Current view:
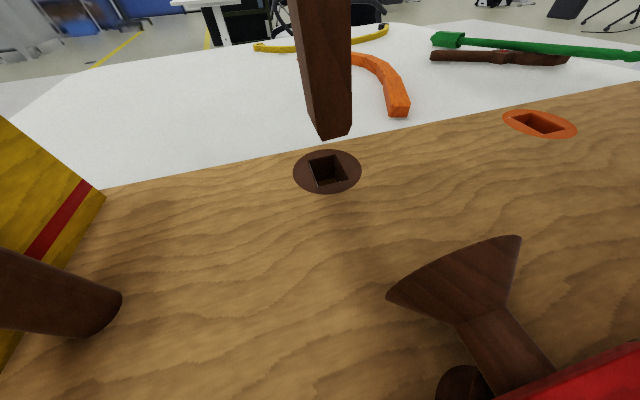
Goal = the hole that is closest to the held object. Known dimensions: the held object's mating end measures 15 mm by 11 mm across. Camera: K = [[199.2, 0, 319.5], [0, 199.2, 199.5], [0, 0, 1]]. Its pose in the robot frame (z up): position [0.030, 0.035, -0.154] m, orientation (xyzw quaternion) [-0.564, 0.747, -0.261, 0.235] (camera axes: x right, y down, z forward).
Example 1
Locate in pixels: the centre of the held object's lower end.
(329, 129)
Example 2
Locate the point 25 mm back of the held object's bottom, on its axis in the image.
(319, 37)
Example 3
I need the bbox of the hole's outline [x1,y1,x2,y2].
[308, 155, 347, 185]
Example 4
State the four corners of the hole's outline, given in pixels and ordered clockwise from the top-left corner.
(308, 160), (335, 155), (347, 178), (317, 185)
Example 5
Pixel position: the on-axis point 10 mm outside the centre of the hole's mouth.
(325, 148)
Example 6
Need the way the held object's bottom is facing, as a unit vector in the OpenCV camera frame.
[0.13, 0.65, 0.75]
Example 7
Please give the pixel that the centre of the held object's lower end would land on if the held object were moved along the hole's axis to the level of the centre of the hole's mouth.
(330, 168)
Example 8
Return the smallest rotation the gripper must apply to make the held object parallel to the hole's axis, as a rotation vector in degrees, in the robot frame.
[4, -1, 0]
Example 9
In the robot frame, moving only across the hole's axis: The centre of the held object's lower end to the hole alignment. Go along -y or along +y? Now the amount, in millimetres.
+y, 1.5 mm
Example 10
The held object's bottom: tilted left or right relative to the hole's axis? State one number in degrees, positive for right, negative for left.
4
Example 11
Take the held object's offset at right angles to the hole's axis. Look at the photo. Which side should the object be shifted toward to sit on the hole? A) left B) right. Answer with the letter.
A
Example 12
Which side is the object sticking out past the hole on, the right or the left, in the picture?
right
